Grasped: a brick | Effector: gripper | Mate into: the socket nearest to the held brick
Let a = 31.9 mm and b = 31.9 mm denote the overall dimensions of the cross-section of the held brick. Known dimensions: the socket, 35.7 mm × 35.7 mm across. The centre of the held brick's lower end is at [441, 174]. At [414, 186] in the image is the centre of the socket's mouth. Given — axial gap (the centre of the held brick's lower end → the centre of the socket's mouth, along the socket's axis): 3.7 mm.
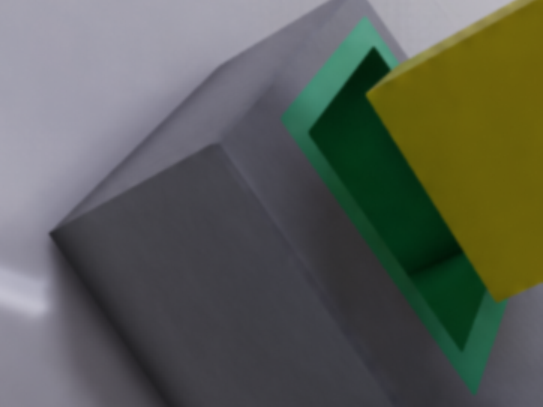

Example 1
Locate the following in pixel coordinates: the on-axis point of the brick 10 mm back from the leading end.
[505, 141]
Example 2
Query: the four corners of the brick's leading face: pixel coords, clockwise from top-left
[364, 94], [395, 66], [508, 245], [496, 304]
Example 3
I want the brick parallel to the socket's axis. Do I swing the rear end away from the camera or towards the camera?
towards
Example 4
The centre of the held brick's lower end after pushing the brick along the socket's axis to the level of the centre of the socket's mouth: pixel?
[419, 184]
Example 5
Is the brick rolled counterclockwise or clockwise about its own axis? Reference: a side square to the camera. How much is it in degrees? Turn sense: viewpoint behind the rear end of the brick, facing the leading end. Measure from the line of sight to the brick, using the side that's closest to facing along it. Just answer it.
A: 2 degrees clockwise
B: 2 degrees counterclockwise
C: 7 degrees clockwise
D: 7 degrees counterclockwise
D
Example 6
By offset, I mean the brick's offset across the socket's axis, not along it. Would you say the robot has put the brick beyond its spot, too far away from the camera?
Yes
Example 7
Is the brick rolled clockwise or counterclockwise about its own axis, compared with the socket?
clockwise
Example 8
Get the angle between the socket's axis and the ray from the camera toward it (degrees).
66 degrees
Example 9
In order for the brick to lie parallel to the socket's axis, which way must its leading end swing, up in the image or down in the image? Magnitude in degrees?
up, 2 degrees
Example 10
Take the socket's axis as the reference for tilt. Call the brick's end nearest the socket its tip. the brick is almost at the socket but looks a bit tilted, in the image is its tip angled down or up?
its tip is angled down.
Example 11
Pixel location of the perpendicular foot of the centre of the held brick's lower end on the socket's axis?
[436, 176]
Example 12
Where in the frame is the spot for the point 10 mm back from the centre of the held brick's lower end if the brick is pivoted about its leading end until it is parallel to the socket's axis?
[503, 145]
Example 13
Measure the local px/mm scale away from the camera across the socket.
2.9
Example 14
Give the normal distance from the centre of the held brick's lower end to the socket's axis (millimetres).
1.9 mm
